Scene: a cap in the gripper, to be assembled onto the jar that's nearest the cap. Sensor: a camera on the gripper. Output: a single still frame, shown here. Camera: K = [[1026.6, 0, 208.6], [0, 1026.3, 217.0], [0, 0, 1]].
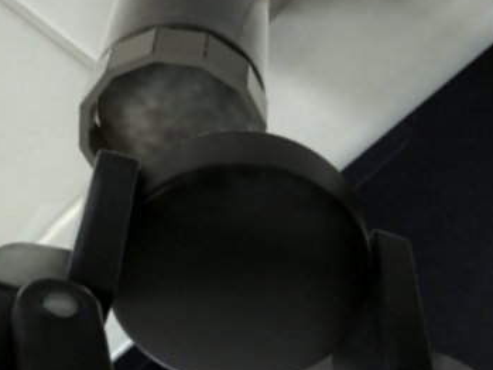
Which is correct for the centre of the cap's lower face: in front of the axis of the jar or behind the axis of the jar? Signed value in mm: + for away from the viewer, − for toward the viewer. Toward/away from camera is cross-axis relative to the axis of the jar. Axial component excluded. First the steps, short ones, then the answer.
Leading end at [238, 242], jar at [171, 138]
Gap along the axis ≈ 36.0 mm
Pushed straight on, it lands at [244, 135]
Its miss has a component of 10.7 px toward the viewer
Scale that way ≈ 4.09 px/mm
Offset = 10.7 / 4.09 = 2.6 mm
Final answer: -2.6

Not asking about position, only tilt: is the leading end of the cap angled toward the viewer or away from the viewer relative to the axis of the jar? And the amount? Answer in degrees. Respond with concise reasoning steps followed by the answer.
Leading end at [238, 242]
10 mm back along its center line: [237, 275]
If it were straight, that would be at [236, 278]
The difference has a component of 3.8 px toward the viewer
At about 4.51 px/mm, that's 3.8 / 4.51 = 0.8 mm
Its rear end leans asin(0.8 / 10) = 5° that way, so its leading end points away from the viewer
Final answer: 5 degrees away

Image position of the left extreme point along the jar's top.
[75, 127]

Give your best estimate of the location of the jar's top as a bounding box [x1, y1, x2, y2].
[78, 54, 264, 213]

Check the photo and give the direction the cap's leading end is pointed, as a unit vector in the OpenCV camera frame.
[0.03, -0.53, 0.85]

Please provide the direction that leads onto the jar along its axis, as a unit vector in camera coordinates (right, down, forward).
[0.06, -0.60, 0.80]

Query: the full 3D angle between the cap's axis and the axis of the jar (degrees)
5
